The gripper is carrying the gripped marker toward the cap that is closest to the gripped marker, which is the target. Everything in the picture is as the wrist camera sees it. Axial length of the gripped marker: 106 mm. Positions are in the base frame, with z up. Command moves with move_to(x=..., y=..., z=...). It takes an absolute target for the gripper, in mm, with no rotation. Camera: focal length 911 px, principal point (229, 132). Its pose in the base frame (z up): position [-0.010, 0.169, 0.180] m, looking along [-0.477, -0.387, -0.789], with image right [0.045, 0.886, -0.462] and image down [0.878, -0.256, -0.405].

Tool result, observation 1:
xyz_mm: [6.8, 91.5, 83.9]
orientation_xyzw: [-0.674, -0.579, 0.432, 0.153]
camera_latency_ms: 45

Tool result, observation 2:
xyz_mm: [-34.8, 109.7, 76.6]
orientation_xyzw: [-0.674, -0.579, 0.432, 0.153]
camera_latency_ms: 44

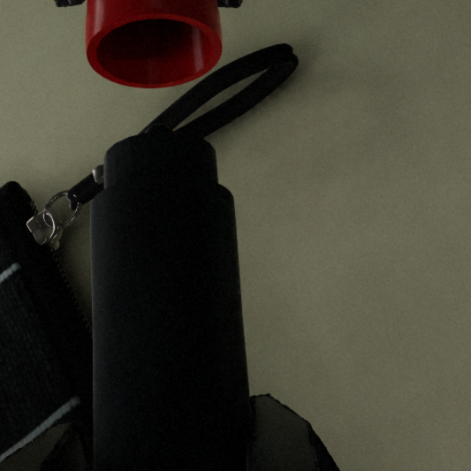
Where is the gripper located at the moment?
[-34.8, 109.7, 76.6]
